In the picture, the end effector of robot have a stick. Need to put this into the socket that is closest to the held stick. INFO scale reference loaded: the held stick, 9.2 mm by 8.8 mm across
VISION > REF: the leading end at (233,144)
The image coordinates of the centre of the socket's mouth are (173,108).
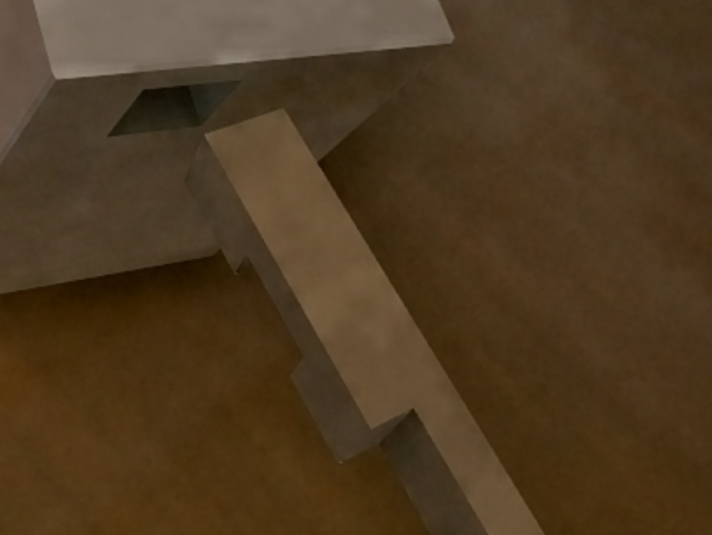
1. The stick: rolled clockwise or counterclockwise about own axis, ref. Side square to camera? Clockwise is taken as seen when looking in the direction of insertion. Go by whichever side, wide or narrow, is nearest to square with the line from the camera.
clockwise
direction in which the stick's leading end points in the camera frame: [-0.46, -0.74, 0.48]

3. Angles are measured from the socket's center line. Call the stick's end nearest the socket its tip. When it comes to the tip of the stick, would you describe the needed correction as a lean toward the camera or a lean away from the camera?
Toward

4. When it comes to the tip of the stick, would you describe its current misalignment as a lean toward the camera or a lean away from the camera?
Away
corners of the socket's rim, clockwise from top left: (143,89), (243,79), (201,126), (105,137)
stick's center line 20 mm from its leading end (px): (334,319)
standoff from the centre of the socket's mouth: 5.2 mm

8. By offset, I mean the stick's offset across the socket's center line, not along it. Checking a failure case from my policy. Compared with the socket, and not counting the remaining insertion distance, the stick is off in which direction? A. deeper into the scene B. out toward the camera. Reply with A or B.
A

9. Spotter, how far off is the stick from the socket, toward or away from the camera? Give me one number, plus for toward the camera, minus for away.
-1.1 mm
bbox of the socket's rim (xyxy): [105, 79, 243, 137]
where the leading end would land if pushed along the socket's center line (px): (218,98)

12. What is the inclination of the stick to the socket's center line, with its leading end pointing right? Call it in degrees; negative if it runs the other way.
-11

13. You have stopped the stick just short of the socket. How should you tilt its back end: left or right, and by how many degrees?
Left, 11°
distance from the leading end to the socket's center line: 4.7 mm
